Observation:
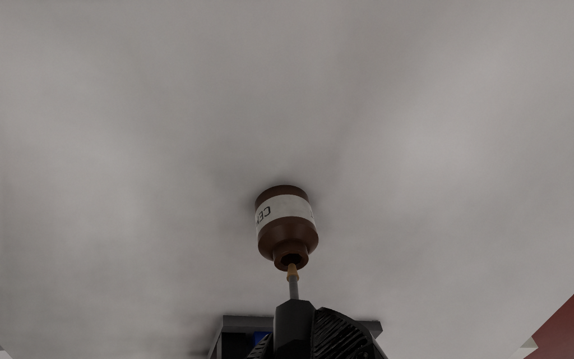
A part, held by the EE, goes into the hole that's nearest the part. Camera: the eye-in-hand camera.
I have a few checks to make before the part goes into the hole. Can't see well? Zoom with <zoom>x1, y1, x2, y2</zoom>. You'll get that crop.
<zoom>230, 230, 330, 330</zoom>
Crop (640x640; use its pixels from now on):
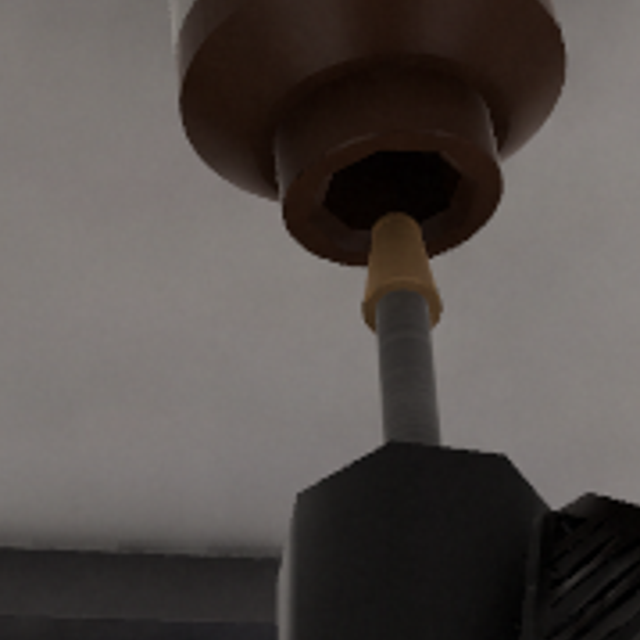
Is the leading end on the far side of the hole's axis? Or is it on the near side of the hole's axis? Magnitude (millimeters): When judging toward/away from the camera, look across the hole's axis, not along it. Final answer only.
Near side, 0.4 mm
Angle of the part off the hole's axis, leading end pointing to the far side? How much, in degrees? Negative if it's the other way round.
+18
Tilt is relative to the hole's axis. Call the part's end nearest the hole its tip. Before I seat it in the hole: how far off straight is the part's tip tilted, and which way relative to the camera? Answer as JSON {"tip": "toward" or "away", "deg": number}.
{"tip": "away", "deg": 18}
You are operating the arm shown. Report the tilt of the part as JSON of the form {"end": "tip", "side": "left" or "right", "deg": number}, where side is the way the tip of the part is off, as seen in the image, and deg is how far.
{"end": "tip", "side": "right", "deg": 3}
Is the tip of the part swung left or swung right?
It's swung right.
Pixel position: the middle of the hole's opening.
(393, 202)
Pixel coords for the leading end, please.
(395, 222)
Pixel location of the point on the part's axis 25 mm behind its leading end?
(408, 396)
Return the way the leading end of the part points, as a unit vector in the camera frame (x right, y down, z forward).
[-0.04, -0.40, 0.91]
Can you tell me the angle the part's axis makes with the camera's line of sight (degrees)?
37 deg
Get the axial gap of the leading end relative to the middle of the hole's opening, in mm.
2.6 mm
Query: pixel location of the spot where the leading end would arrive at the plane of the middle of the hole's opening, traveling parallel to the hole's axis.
(391, 200)
